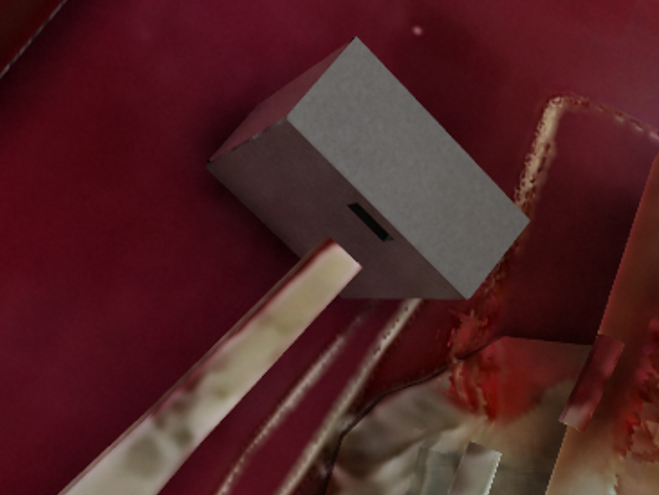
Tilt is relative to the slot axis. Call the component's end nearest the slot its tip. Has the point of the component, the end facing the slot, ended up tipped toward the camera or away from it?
Toward the camera

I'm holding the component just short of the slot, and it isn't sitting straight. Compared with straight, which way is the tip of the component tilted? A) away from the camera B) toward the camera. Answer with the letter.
B

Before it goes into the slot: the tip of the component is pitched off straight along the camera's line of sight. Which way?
Toward the lens

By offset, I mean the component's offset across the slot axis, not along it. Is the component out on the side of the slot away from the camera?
No

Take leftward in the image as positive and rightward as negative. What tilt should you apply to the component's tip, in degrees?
4°
